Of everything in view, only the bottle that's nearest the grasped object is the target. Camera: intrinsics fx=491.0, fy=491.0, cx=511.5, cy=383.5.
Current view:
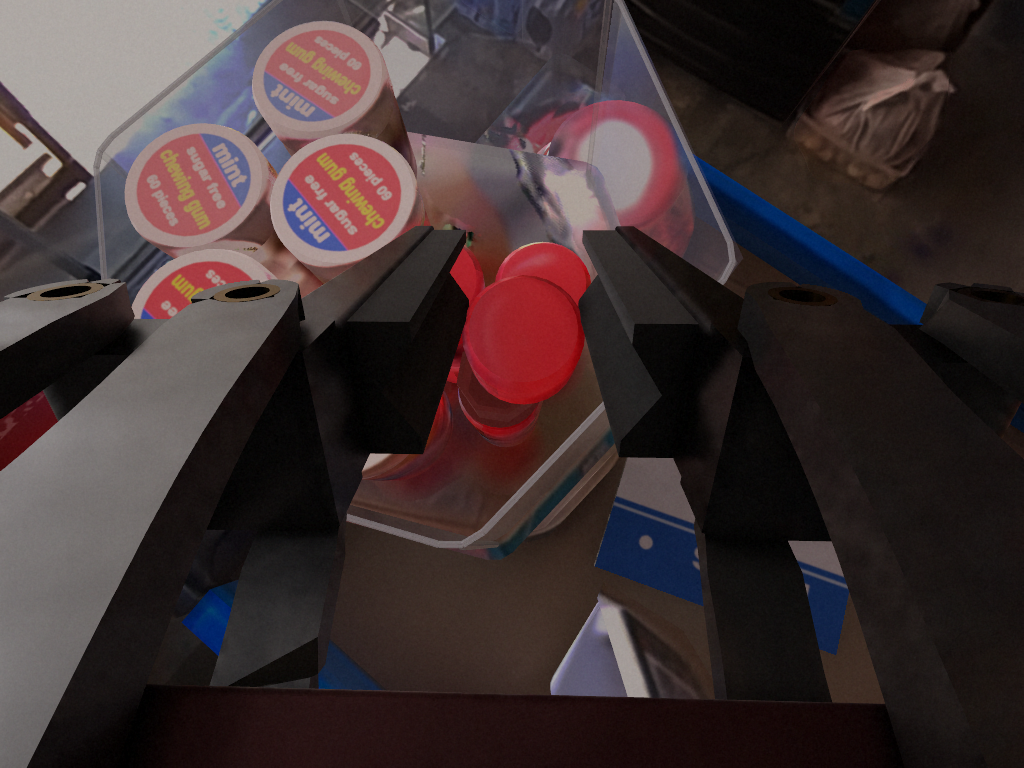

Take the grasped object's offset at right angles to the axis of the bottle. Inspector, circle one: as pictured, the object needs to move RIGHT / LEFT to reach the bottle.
Left

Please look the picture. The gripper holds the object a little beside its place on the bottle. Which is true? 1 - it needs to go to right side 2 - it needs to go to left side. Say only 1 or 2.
2

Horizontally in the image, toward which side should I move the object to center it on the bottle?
The left.

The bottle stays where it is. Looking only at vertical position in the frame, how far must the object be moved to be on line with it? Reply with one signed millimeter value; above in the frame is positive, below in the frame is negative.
-4 mm

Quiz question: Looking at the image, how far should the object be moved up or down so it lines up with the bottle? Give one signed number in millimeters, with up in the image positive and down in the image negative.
-4 mm
